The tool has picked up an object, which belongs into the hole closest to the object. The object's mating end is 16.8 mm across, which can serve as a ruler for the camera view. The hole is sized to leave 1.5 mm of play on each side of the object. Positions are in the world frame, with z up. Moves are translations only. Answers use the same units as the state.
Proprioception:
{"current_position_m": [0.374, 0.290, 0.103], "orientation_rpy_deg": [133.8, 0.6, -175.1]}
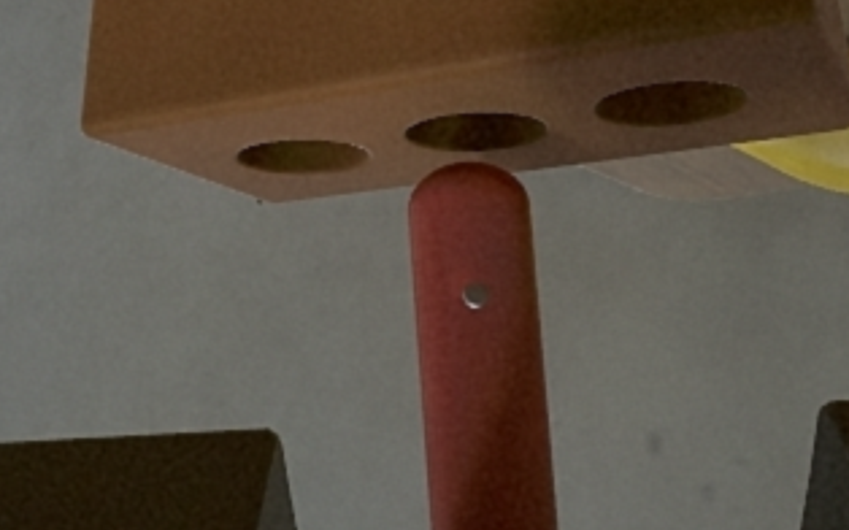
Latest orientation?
[133.8, 0.6, -175.1]
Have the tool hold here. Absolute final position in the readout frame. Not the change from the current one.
[0.374, 0.290, 0.103]
